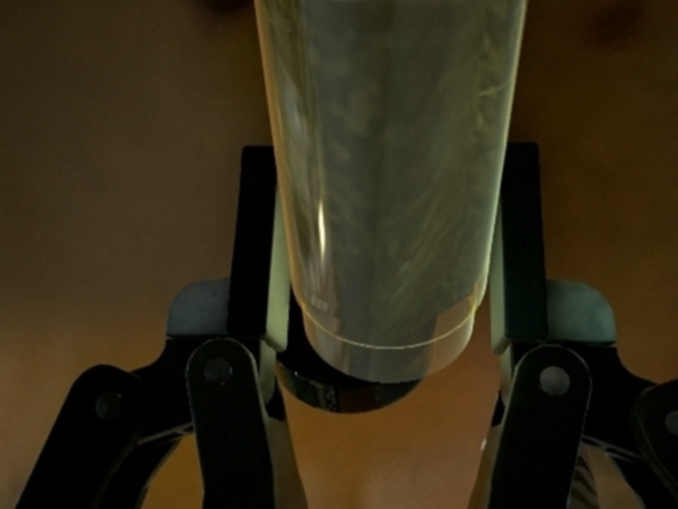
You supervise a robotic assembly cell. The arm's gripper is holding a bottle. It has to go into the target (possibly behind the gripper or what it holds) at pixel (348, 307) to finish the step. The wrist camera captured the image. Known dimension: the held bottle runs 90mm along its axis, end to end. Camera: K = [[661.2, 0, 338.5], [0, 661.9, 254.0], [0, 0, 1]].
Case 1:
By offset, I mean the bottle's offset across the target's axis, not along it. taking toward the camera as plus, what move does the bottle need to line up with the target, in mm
-5.8 mm
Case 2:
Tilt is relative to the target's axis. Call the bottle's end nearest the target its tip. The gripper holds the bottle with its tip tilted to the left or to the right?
The tip is tilted to the left.
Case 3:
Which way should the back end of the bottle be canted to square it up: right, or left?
It should be canted left.
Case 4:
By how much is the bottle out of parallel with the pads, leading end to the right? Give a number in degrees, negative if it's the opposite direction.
-1
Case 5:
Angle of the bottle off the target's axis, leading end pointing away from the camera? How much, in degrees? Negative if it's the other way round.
-4
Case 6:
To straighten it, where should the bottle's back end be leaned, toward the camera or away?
It should be leaned toward the camera.
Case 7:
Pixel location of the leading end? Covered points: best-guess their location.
x=387, y=313
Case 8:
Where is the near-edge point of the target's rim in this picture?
x=352, y=380
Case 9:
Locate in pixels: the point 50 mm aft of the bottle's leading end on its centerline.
x=388, y=131
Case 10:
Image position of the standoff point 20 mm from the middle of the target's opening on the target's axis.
x=341, y=252
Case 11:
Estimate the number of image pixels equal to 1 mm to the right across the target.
4.0
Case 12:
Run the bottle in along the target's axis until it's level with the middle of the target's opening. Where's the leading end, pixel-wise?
x=388, y=323
